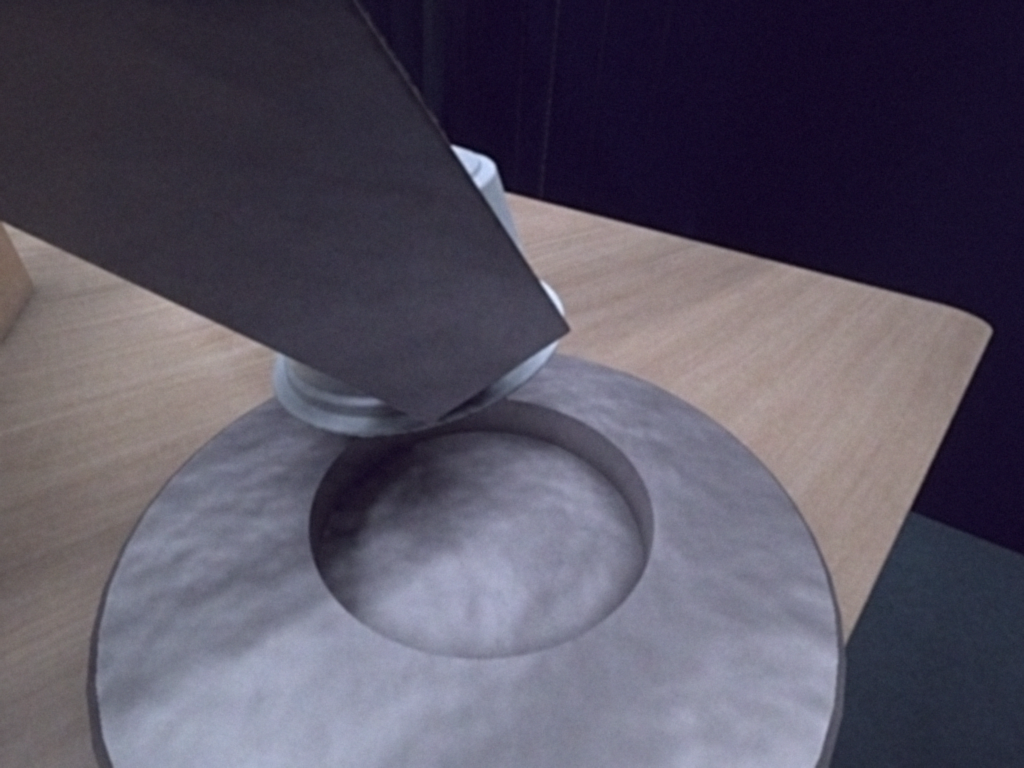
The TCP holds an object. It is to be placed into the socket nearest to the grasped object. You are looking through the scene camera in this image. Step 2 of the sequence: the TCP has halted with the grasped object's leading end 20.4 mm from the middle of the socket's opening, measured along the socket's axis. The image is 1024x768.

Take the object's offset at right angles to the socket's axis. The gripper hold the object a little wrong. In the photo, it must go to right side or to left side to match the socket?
Right side

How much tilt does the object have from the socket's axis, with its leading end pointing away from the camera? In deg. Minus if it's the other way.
5

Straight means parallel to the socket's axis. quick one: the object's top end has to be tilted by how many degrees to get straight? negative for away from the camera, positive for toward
-5°

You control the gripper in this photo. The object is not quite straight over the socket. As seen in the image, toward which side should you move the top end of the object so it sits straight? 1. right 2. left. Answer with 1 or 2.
1

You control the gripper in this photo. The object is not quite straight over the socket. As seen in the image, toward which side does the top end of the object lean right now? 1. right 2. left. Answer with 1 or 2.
2

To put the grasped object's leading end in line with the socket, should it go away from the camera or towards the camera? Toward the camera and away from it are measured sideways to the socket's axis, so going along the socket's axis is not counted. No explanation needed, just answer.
Towards

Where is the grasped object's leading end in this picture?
(422, 338)

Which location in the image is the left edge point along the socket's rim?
(312, 499)

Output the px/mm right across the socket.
5.5

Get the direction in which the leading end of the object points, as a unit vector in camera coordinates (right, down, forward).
[0.14, 0.77, 0.62]

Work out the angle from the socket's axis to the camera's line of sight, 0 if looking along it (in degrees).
45

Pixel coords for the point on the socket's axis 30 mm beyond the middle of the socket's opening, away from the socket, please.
(488, 342)

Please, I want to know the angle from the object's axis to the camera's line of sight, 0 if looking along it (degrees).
59

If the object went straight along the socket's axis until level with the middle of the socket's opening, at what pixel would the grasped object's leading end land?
(427, 423)
